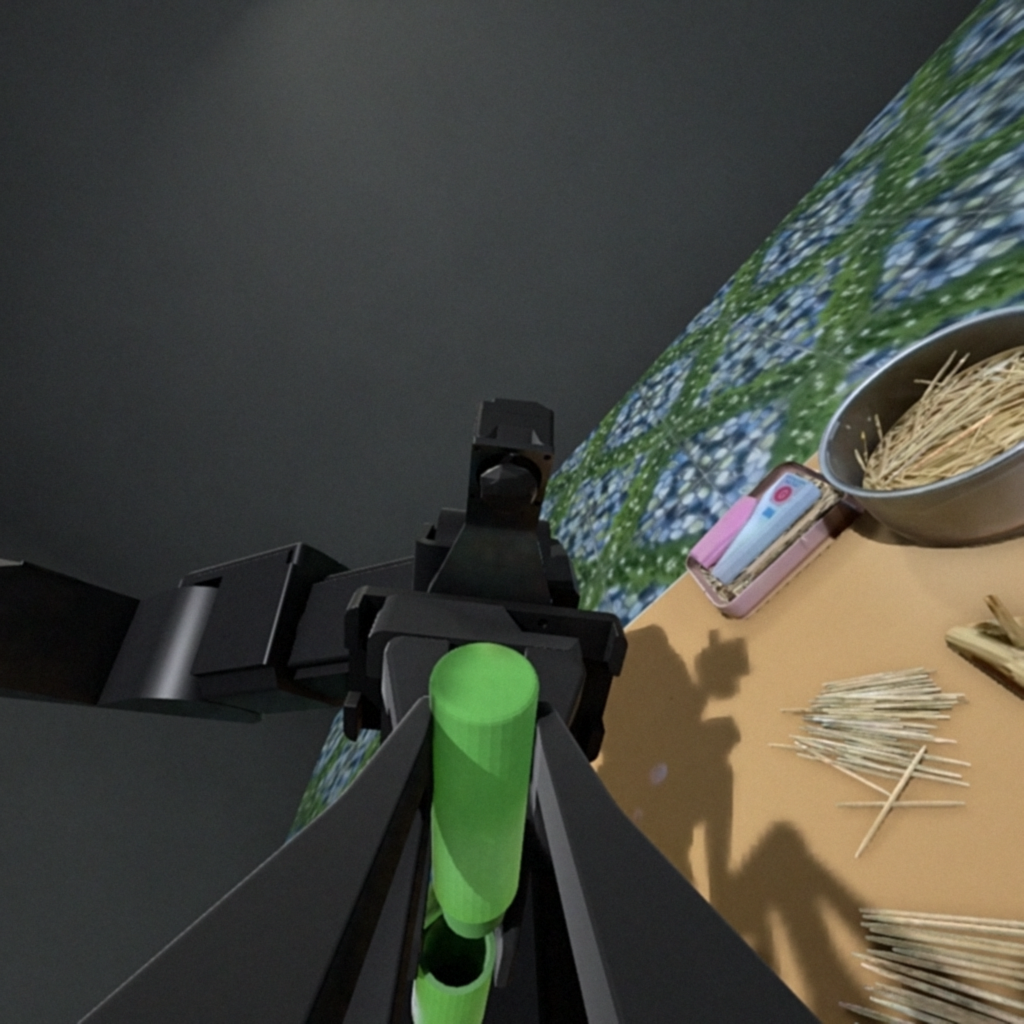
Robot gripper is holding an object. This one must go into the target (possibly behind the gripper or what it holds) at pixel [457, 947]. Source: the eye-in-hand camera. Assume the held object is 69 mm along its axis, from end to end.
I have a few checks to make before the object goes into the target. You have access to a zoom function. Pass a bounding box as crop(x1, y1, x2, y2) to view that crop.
crop(300, 670, 640, 1010)
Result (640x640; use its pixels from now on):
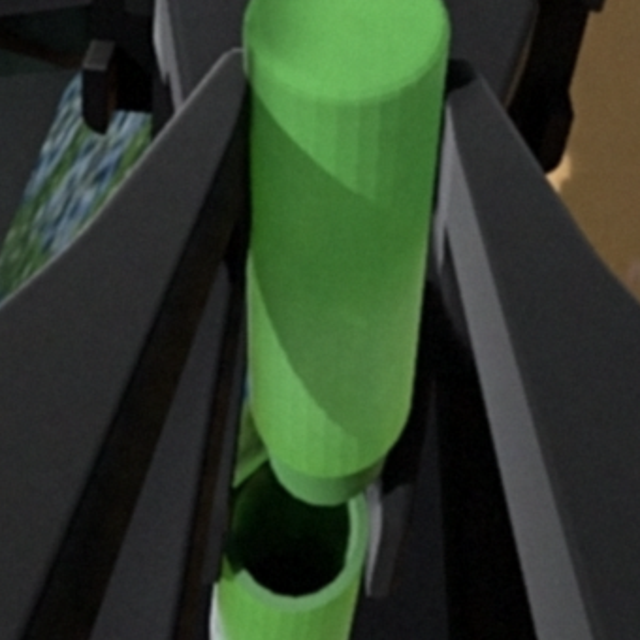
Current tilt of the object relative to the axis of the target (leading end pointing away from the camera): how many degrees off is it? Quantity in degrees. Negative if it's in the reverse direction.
4
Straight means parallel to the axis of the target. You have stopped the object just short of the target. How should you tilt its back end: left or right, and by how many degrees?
Right, 4°
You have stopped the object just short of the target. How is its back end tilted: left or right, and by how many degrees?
Left, 4°
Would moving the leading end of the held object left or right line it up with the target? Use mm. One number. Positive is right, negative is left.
-2
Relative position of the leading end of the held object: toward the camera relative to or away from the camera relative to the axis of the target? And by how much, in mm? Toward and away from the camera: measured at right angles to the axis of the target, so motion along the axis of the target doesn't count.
0 mm
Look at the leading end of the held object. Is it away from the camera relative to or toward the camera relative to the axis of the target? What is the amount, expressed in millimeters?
0 mm
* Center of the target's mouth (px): (295, 522)
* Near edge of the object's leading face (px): (317, 505)
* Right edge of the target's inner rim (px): (357, 534)
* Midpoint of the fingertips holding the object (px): (348, 101)
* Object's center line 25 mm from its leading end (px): (334, 308)
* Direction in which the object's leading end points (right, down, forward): [-0.06, 0.89, 0.45]
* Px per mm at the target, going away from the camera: 8.9
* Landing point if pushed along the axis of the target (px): (313, 521)
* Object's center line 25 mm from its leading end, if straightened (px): (352, 296)
